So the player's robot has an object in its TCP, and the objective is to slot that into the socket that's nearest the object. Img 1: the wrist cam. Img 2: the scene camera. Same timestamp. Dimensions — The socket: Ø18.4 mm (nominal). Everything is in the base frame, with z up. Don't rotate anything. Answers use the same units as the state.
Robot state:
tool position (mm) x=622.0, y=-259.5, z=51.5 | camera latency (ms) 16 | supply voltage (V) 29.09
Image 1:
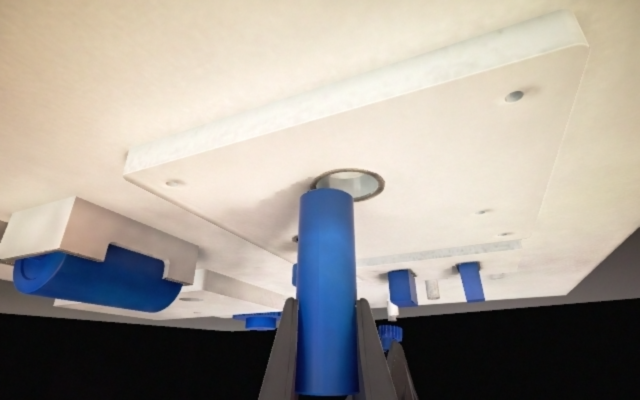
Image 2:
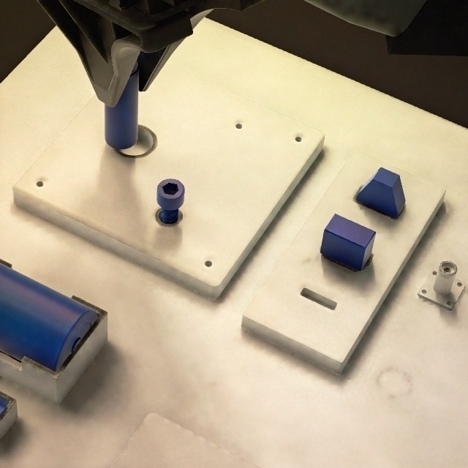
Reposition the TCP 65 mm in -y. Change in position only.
x=0.0, y=-65.0, z=0.0
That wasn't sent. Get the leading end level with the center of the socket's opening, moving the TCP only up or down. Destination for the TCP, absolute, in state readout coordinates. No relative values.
x=622.0, y=-259.5, z=46.7
